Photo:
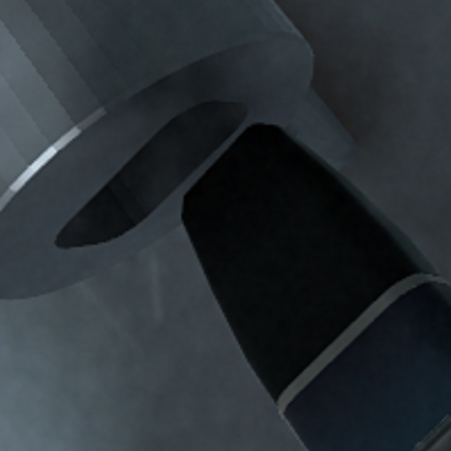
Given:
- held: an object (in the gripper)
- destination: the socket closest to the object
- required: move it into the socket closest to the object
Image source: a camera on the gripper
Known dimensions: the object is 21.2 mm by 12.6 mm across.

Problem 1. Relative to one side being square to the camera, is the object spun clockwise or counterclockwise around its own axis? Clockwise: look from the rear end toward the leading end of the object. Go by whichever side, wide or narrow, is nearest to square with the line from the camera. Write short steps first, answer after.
Across its leading end, its midline runs from (183, 210) to (270, 117)
Square to the camera, that would run from (172, 204) to (278, 124)
So it's rolled about 19° counterclockwise
Answer: counterclockwise
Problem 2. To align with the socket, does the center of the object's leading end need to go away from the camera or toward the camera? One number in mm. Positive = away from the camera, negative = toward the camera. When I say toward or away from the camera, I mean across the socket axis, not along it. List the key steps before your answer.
Leading end at (225, 164), socket at (153, 176)
Gap along the axis ≈ 2.7 mm
Pushed straight in, it lands at (212, 146)
Its miss has a component of 10.7 px away from the camera
Scale that way ≈ 2.81 px/mm
Offset = 10.7 / 2.81 = 3.8 mm
Answer: -3.8
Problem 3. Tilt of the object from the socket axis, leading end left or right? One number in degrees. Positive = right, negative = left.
0
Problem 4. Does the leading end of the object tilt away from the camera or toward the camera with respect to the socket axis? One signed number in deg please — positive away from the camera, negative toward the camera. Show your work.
If it were straight, the object would be seen about 73° from end-on
It's seen about 60° from end-on
Its rear end leans 73 - 60 = 13° toward the camera, so its leading end points away from the camera
Answer: 13
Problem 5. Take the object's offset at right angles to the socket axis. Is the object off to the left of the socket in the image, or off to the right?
It's off to the right.
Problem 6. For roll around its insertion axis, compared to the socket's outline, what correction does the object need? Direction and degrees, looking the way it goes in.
Counterclockwise 4°
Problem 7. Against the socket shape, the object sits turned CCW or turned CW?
CW
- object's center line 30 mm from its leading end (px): (380, 368)
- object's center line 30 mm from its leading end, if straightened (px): (386, 378)
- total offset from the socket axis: 8.3 mm
